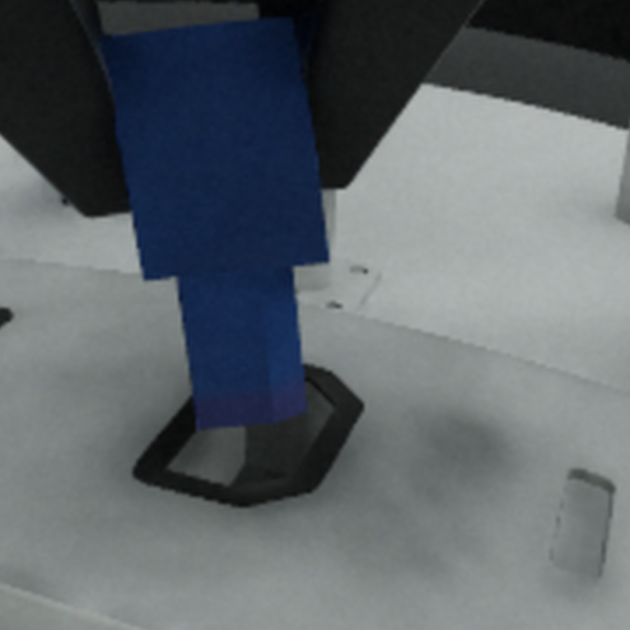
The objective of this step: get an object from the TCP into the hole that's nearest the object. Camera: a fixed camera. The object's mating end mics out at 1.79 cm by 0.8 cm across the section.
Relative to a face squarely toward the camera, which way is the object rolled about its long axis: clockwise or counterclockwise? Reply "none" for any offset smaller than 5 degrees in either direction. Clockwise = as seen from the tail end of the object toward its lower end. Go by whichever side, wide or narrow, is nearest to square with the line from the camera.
none
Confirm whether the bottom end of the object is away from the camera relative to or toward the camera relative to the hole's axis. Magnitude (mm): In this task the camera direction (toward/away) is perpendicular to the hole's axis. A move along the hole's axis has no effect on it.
Toward, 4 mm
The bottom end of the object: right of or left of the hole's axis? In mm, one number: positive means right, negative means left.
-1
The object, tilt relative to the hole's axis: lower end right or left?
Right
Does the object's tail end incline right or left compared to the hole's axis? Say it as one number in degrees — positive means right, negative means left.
-7.3
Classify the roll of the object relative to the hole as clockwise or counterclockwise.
Counterclockwise
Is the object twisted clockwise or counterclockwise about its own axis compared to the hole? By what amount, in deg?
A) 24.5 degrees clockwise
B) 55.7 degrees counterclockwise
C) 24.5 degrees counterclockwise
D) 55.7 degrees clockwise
C
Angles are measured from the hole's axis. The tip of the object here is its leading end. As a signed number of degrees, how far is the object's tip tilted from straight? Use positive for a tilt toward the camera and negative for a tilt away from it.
+17.0°
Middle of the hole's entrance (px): (261, 423)
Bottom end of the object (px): (246, 394)
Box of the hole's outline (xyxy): [171, 364, 334, 484]
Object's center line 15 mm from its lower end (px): (220, 204)
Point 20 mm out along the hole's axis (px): (263, 201)
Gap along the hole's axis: 5 mm
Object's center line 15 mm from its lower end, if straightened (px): (246, 215)
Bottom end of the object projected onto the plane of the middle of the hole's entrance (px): (245, 450)
